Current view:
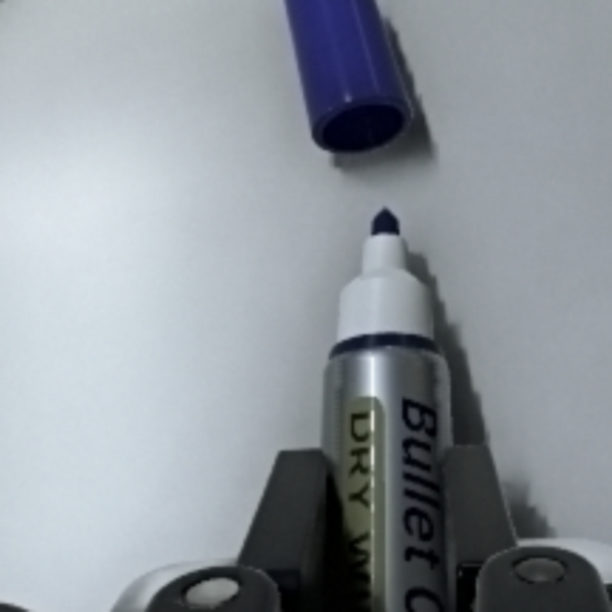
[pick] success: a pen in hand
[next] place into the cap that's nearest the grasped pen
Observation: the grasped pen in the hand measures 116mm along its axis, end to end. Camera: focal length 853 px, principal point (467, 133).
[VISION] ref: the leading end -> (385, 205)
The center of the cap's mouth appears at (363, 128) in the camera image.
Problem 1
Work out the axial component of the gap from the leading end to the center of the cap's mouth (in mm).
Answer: 18.2 mm
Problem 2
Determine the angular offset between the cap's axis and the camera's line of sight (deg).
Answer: 59°
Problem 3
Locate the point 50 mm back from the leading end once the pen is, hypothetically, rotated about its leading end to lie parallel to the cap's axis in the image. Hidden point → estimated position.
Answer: (467, 513)
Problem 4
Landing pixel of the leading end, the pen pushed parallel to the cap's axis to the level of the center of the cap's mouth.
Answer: (361, 116)
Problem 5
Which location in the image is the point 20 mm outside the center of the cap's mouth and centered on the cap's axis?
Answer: (389, 224)
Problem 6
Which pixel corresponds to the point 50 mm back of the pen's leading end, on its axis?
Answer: (386, 527)
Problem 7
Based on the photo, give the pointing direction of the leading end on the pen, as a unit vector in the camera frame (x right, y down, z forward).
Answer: [-0.06, -0.85, 0.53]
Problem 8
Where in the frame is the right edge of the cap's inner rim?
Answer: (404, 117)
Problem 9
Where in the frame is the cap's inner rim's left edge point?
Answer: (322, 138)
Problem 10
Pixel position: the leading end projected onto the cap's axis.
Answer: (386, 214)
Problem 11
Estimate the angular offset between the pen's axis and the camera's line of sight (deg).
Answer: 63°
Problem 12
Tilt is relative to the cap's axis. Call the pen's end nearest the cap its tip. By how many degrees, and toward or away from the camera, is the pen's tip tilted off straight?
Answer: 2 degrees, away from the camera.
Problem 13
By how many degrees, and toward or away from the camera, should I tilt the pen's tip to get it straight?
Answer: 2 degrees, toward the camera.
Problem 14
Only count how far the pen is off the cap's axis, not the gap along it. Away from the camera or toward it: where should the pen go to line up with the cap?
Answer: Away from it
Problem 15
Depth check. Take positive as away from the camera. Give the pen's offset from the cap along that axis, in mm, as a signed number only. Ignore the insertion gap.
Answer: -3.9
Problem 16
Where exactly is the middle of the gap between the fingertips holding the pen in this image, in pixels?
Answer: (386, 525)
